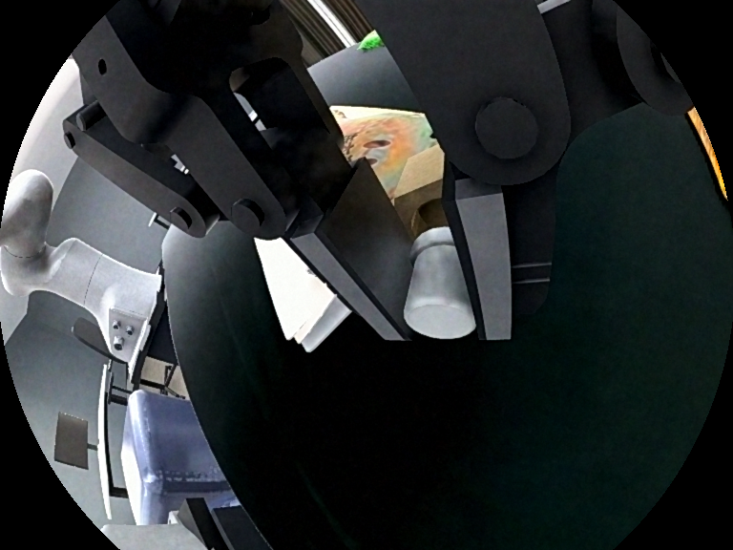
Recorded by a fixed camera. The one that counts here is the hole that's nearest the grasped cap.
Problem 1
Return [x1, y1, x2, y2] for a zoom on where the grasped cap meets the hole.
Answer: [340, 160, 570, 390]
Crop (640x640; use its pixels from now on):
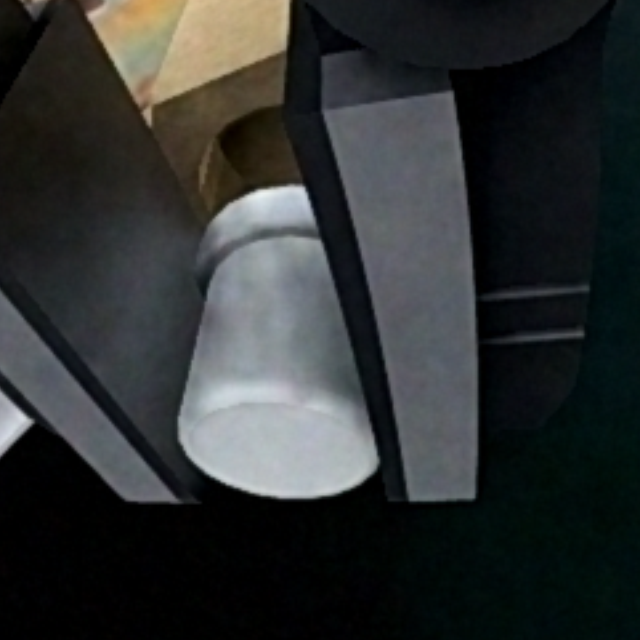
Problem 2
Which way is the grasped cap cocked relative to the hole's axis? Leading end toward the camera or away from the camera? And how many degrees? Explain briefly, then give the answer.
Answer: Leading end at [301, 265]
10 mm back along its center line: [292, 355]
If it were straight, that would be at [289, 357]
The difference has a component of 2.3 px toward the camera
At about 7.46 px/mm, that's 2.3 / 7.46 = 0.3 mm
Its rear end leans asin(0.3 / 10) = 2° that way, so its leading end points away from the camera
So: Away, 2°
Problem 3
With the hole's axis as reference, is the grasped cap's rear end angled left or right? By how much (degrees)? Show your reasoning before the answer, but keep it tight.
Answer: Leading end at [301, 265]
10 mm back along its center line: [292, 355]
If it were straight, that would be at [289, 357]
The difference has a component of 2.1 px right
At about 12.49 px/mm, that's 2.1 / 12.49 = 0.2 mm
Its rear end leans asin(0.2 / 10) = 1° that way, so its leading end points left
So: Right, 1°
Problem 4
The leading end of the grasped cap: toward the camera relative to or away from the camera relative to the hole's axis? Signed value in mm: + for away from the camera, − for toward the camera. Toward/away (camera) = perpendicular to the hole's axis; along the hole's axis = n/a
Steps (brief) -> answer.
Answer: Leading end at [301, 265], hole at [303, 192]
Gap along the axis ≈ 13.0 mm
Pushed straight in, it lands at [311, 171]
Its miss has a component of 21.9 px toward the camera
Scale that way ≈ 7.48 px/mm
Offset = 21.9 / 7.48 = 2.9 mm
So: -2.9
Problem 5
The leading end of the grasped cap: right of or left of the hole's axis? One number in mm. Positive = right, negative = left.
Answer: 0.7
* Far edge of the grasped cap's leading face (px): [292, 331]
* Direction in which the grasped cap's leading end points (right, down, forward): [0.28, -0.76, 0.59]
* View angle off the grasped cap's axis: 45°
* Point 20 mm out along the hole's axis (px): [282, 347]
